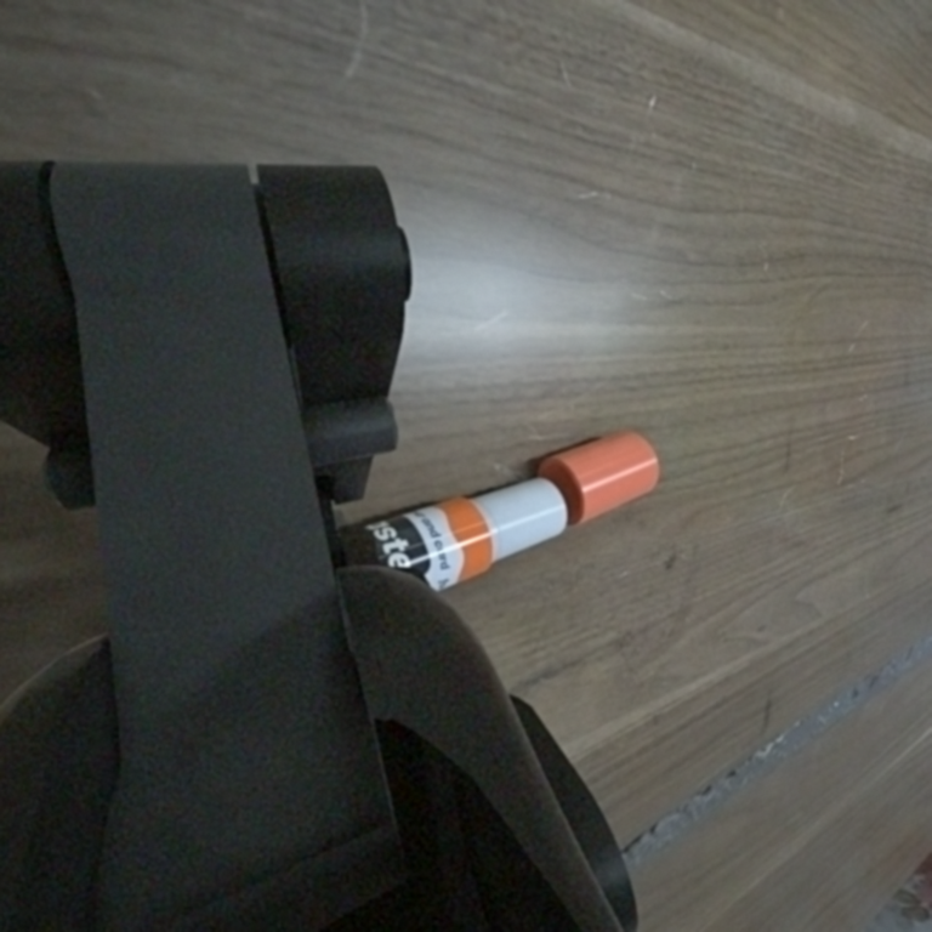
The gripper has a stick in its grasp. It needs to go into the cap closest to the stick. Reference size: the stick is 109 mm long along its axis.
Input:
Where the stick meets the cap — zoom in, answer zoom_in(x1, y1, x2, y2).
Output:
zoom_in(330, 380, 680, 730)
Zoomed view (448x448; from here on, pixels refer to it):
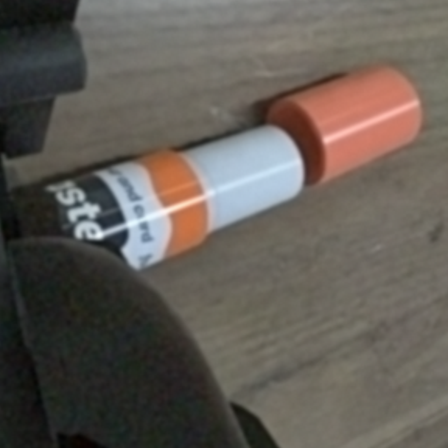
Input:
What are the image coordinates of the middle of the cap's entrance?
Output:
(294, 143)
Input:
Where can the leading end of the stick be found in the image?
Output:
(276, 162)
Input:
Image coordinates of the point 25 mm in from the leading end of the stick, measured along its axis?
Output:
(202, 189)
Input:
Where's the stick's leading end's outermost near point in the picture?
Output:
(299, 153)
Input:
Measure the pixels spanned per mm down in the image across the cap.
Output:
3.7
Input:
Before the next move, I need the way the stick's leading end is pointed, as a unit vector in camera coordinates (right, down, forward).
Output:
[0.83, -0.23, 0.51]
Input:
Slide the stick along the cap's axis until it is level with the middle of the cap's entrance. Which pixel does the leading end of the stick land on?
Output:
(293, 155)
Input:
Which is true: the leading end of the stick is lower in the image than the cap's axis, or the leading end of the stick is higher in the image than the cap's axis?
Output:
lower
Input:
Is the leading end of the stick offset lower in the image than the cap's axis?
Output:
yes
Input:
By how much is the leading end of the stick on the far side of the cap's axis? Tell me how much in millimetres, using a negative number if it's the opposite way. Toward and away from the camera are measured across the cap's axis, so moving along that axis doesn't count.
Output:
+2.5
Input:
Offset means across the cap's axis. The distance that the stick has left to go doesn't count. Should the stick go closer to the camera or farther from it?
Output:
Closer
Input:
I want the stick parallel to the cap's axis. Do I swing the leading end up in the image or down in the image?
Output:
up
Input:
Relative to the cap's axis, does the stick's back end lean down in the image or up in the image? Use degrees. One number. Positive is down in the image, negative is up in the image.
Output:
-2
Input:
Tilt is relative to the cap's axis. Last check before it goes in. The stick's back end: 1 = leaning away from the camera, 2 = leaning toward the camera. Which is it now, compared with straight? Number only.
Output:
2
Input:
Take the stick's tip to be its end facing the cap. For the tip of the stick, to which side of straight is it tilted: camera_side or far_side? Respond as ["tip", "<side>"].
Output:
["tip", "far_side"]
